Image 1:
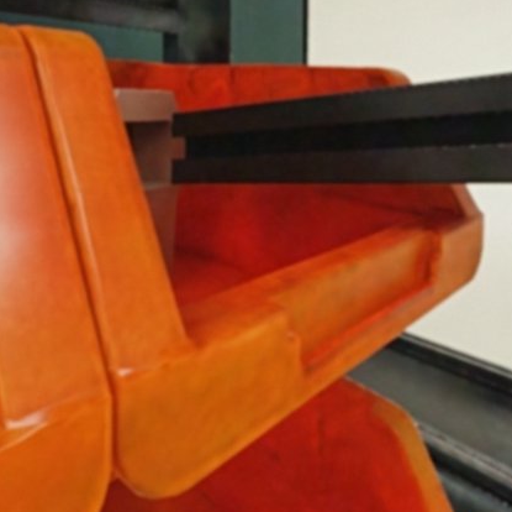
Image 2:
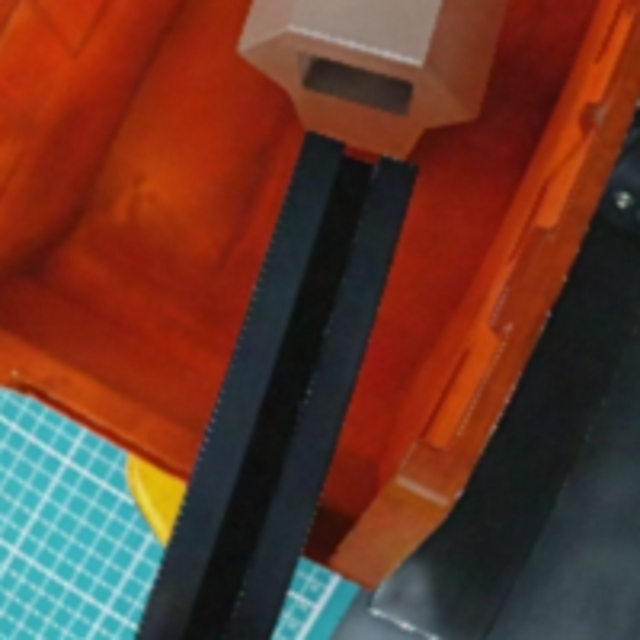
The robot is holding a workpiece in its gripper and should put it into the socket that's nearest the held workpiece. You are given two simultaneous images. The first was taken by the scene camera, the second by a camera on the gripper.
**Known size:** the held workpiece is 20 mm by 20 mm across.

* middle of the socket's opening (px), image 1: (147, 155)
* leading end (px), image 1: (194, 150)
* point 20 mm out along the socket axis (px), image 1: (198, 160)
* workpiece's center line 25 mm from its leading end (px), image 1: (268, 146)
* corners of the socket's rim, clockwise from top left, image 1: (121, 121), (170, 120), (170, 185), (120, 195)
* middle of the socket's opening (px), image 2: (354, 85)
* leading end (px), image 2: (354, 165)
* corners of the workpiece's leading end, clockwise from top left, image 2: (306, 129), (421, 166), (397, 198), (294, 165)
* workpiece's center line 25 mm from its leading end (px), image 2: (312, 300)
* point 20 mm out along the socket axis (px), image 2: (322, 189)
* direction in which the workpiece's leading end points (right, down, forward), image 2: [0.31, -0.88, 0.36]
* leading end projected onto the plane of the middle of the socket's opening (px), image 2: (378, 88)
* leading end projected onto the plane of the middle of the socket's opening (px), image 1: (157, 147)
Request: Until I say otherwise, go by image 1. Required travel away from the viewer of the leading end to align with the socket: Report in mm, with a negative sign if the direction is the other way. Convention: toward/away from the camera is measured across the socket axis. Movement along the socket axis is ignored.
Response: -4.0
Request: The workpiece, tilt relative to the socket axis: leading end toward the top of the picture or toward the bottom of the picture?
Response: down
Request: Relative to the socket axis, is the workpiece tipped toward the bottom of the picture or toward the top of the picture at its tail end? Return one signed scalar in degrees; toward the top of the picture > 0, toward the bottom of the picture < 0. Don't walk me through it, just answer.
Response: 6
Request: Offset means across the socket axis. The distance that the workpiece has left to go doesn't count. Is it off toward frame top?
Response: Yes
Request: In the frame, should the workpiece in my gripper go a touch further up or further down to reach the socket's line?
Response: down
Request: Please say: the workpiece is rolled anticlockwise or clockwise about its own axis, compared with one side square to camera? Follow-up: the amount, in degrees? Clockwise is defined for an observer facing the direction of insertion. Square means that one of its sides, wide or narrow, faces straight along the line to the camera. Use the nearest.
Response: 5° clockwise
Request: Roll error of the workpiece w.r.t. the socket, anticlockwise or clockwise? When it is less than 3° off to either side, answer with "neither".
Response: clockwise
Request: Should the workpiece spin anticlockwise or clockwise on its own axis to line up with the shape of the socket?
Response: anticlockwise
